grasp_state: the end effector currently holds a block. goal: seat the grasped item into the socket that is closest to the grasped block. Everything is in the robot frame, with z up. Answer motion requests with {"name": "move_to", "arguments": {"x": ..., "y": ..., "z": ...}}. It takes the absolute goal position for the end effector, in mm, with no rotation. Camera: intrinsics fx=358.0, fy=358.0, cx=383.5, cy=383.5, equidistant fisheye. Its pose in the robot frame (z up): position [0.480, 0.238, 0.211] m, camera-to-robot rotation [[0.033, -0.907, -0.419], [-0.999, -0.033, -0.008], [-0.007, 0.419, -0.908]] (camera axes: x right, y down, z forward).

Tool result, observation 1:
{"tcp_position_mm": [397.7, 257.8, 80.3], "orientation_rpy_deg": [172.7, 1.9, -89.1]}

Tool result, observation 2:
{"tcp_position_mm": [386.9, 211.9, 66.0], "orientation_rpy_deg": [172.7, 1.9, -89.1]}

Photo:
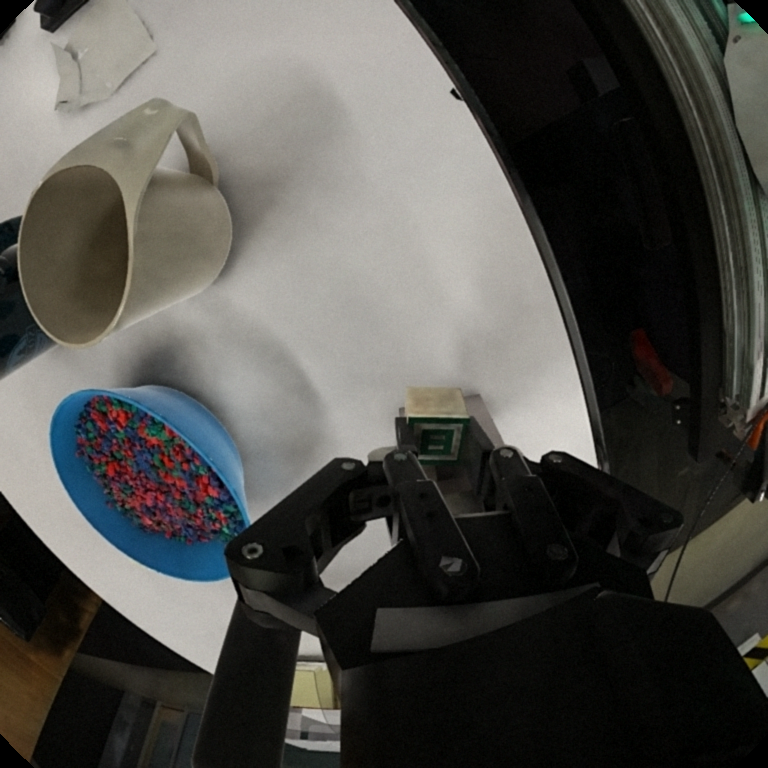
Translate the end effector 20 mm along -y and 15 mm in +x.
{"name": "move_to", "arguments": {"x": 401.9, "y": 191.9, "z": 66.0}}
